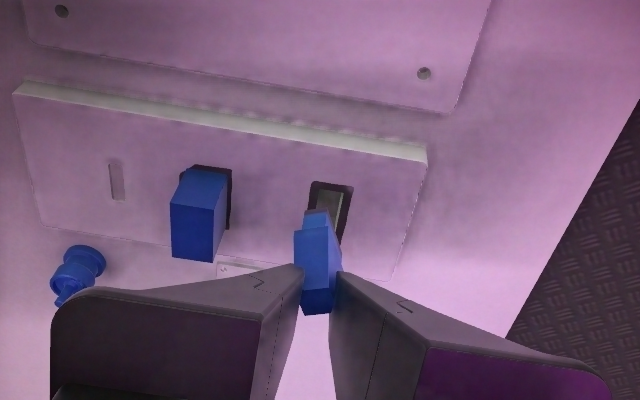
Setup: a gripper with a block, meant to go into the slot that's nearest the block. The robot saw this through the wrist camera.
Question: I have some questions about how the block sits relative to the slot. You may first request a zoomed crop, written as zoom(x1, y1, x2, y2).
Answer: zoom(200, 150, 400, 350)
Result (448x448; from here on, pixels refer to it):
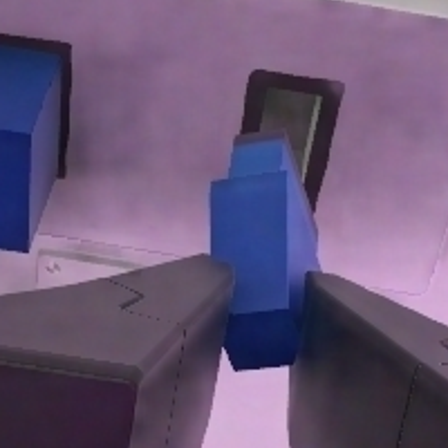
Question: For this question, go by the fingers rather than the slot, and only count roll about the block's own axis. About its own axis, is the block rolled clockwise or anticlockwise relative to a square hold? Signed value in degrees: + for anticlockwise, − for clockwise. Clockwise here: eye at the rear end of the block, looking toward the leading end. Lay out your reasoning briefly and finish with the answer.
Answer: Across its leading end, its midline runs from (253, 188) to (302, 181)
Square in the fingers, that would run from (252, 180) to (302, 189)
So it's rolled about 24° anticlockwise
So: 24
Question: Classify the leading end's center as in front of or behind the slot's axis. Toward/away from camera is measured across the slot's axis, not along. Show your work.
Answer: Leading end at (277, 184), slot at (284, 146)
Gap along the axis ≈ 9.8 mm
Pushed straight in, it lands at (283, 136)
Its miss has a component of 10.0 px toward the viewer
Scale that way ≈ 5.65 px/mm
Offset = 10.0 / 5.65 = 1.8 mm
So: in front
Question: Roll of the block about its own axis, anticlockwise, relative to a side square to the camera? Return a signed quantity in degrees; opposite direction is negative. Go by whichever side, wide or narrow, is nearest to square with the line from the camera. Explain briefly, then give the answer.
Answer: Across its leading end, its midline runs from (253, 188) to (302, 181)
Square to the camera, that would run from (252, 182) to (302, 187)
So it's rolled about 19° anticlockwise
So: 19
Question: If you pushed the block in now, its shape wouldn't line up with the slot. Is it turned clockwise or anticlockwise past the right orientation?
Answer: It's turned anticlockwise past it.
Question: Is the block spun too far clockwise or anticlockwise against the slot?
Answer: anticlockwise
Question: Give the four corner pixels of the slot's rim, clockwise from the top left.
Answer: (266, 86), (323, 95), (300, 202), (247, 194)
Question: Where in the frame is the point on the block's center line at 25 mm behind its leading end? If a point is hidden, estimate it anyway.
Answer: (261, 334)
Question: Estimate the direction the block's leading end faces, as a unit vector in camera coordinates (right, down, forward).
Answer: [0.08, -0.64, 0.77]
